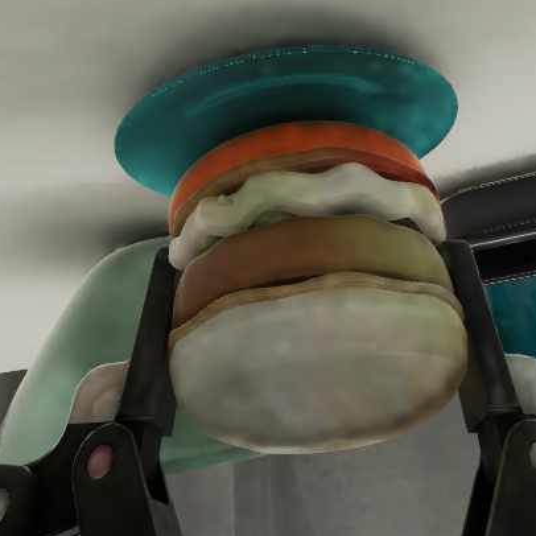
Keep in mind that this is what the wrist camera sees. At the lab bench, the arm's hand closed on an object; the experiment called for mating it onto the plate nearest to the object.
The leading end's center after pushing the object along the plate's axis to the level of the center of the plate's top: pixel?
(294, 162)

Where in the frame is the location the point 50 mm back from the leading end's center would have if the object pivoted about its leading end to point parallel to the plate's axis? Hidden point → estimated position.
(325, 397)

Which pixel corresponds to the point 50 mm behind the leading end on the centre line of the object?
(324, 392)

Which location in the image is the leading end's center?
(299, 196)

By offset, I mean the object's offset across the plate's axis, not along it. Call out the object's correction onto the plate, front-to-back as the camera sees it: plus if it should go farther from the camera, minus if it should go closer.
-9.8 mm

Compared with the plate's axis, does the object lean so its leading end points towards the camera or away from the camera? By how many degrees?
away, 12.7°

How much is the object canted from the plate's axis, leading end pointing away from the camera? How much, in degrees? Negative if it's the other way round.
12.7

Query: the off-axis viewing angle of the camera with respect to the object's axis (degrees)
59.0°

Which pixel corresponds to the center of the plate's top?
(290, 149)
